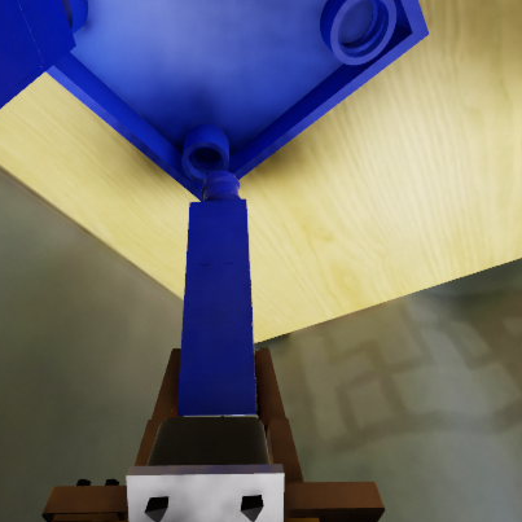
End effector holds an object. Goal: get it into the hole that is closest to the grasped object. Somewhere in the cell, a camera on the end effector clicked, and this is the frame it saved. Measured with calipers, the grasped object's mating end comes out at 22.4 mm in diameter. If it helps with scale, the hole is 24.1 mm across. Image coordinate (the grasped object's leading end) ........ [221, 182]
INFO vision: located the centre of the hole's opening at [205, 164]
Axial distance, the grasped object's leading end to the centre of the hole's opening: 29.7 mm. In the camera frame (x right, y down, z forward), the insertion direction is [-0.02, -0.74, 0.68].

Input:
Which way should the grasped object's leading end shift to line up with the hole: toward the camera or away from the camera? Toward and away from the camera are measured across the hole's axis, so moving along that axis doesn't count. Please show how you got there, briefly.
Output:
Leading end at [221, 182], hole at [205, 164]
Gap along the axis ≈ 29.7 mm
Pushed straight in, it lands at [221, 156]
Its miss has a component of 8.5 px toward the camera
Scale that way ≈ 1.37 px/mm
Offset = 8.5 / 1.37 = 6.2 mm
Answer: Away
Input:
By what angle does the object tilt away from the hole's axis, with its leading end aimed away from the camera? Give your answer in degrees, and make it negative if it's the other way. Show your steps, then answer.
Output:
Leading end at [221, 182]
50 mm back along its center line: [221, 257]
If it were straight, that would be at [221, 241]
The difference has a component of 18.3 px away from the camera
At about 1.4 px/mm, that's 18.3 / 1.4 = 13.1 mm
Its rear end leans asin(13.1 / 50) = 15° that way, so its leading end points toward the camera
Answer: -15
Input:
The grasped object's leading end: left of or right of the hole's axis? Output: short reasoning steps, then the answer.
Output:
Leading end at [221, 182], hole at [205, 164]
Gap along the axis ≈ 29.7 mm
Pushed straight in, it lands at [221, 156]
Its miss has a component of 15.9 px right
Scale that way ≈ 1.51 px/mm
Offset = 15.9 / 1.51 = 10.5 mm
Answer: Right
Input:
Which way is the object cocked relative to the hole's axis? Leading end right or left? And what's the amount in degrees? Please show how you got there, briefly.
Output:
Leading end at [221, 182]
50 mm back along its center line: [221, 257]
If it were straight, that would be at [221, 241]
The difference has a component of 1.8 px right
At about 2.0 px/mm, that's 1.8 / 2.0 = 0.9 mm
Its rear end leans asin(0.9 / 50) = 1° that way, so its leading end points left
Answer: Left, 1°
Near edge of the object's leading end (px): [222, 169]
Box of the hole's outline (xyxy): [186, 146, 223, 179]
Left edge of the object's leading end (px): [204, 181]
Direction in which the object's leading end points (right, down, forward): [-0.02, -0.89, 0.46]
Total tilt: 15°
